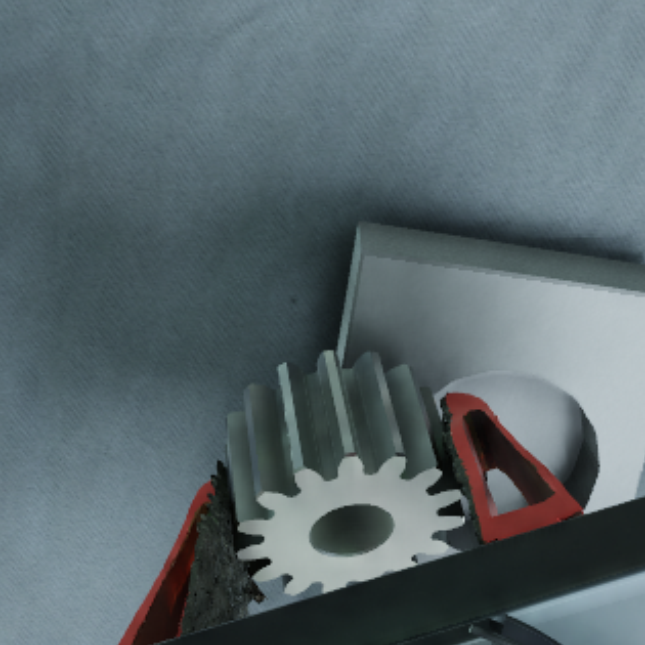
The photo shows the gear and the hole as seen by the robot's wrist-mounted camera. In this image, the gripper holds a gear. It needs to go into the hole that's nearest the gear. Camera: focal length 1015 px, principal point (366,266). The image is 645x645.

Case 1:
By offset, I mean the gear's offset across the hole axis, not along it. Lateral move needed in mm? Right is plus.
32 mm
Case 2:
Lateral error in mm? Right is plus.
-32 mm
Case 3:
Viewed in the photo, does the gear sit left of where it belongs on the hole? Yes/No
Yes
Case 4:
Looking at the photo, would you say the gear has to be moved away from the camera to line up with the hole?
Yes
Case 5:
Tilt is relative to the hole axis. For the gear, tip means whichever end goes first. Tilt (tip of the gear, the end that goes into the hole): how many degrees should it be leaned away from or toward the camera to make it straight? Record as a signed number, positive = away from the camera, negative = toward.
25.7°
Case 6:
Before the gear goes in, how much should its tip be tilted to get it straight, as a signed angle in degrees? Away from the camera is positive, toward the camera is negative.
+25.7°
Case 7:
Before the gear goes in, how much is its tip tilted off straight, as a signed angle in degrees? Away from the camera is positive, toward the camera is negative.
-25.7°
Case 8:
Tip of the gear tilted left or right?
Left
